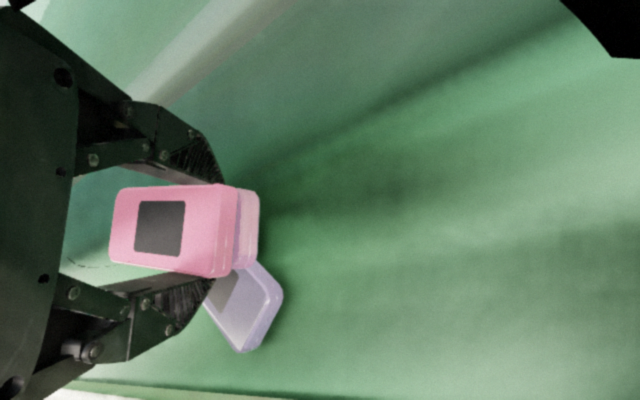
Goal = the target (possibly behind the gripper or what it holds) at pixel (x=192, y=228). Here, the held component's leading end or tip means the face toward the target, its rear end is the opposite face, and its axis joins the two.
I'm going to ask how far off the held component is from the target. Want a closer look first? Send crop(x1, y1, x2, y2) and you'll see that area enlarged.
crop(90, 120, 320, 350)
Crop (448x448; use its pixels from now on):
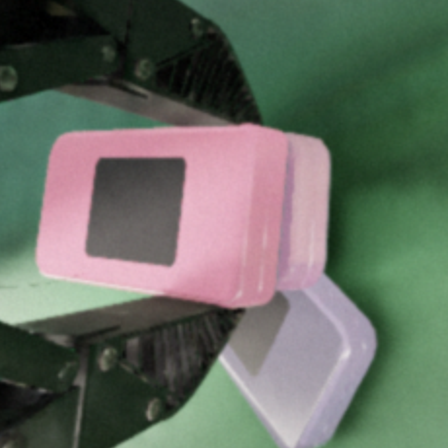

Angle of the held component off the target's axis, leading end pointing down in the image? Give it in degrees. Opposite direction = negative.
0.0

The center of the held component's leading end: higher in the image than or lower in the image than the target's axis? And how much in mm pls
0.4 mm lower

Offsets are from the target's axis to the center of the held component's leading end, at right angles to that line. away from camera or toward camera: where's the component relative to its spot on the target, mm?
toward camera, 7.6 mm

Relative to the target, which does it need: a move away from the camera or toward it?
away

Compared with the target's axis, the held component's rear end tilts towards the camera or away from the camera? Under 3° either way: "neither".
Towards

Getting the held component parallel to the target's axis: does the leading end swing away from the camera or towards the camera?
Towards

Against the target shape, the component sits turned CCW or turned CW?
CW

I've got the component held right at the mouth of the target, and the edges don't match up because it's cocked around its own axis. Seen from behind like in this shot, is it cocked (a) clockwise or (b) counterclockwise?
a
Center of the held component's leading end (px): [174, 211]
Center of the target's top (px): [199, 211]
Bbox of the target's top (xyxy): [121, 129, 299, 293]
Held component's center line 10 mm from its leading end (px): [147, 209]
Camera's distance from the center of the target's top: 24.3 cm
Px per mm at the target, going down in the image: 2.6
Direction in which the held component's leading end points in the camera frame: [0.47, 0.13, 0.87]
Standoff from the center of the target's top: 14.7 mm
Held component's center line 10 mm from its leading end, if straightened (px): [145, 209]
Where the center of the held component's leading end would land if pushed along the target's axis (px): [211, 213]
